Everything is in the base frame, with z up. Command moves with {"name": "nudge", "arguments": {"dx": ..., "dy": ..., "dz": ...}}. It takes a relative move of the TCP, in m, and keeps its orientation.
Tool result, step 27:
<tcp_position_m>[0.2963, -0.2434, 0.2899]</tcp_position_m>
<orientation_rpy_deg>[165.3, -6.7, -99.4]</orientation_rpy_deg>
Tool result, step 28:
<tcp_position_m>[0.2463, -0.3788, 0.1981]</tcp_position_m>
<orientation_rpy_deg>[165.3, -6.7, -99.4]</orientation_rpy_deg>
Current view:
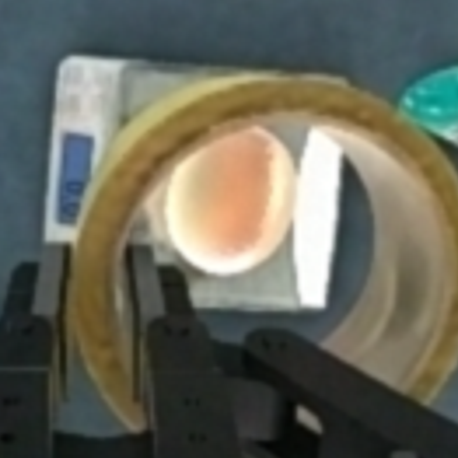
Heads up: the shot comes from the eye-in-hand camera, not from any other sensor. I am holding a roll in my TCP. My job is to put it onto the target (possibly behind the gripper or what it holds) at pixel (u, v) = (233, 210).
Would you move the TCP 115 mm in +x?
{"name": "nudge", "arguments": {"dx": 0.1150, "dy": 0.0000, "dz": 0.0000}}
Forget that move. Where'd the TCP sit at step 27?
[0.2963, -0.2434, 0.2899]
